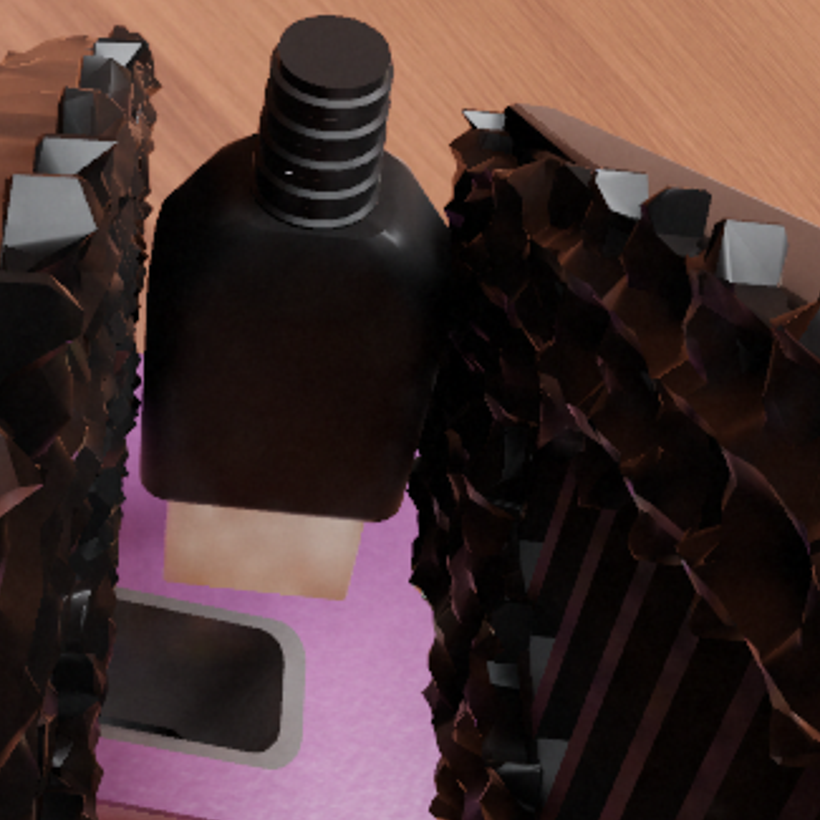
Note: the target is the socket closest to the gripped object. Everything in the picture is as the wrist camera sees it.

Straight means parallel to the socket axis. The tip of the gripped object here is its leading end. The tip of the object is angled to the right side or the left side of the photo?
It is angled to the right side.

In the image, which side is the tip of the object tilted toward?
Right

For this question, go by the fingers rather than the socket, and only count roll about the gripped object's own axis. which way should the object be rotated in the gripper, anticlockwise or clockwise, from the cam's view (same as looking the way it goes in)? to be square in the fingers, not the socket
anticlockwise

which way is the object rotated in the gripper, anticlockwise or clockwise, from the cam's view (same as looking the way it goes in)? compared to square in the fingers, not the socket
clockwise

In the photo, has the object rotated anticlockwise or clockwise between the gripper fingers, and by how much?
It has rotated 2° clockwise between the fingers.

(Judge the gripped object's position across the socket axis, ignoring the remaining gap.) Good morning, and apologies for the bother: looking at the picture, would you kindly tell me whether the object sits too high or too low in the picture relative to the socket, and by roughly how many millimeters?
Too high, by 1 mm

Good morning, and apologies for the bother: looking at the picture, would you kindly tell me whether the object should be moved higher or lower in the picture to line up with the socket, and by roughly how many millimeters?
Lower, by 1 mm

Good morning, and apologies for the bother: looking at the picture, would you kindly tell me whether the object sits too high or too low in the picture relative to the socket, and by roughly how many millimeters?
Too high, by 1 mm

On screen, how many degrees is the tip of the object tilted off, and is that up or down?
8°, down
